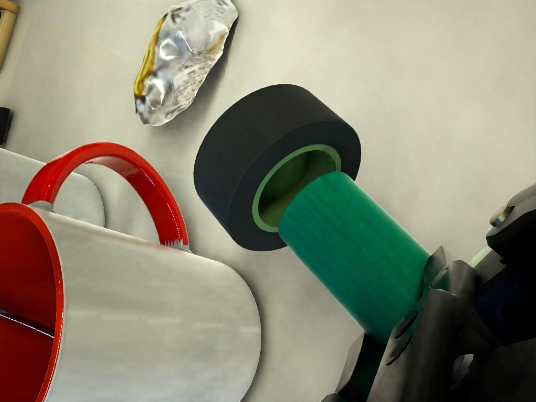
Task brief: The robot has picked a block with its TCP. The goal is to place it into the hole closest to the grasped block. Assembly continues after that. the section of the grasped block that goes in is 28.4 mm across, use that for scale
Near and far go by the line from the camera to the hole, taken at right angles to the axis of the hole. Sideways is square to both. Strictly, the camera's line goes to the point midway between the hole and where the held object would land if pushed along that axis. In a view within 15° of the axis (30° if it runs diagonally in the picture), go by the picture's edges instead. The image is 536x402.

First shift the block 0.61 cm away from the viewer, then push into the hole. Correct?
Not yet. That move goes the wrong way. Tilt the block's rear end 7° toward the viewer, pivoting on its leading end. Move the block 0.61 cm toward the viewer. Then guide it straight in.

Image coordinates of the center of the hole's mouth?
(298, 189)

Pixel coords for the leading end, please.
(313, 205)

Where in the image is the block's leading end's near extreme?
(298, 190)

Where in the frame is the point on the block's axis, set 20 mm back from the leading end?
(355, 249)

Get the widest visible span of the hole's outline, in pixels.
95

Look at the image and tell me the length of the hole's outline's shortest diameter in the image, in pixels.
54

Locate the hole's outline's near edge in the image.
(277, 169)

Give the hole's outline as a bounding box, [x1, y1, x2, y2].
[258, 150, 336, 226]

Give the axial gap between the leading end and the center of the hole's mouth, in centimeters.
0.40

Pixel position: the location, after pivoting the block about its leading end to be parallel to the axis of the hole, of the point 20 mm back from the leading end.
(353, 246)

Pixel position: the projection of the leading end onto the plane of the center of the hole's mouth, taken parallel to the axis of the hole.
(305, 198)
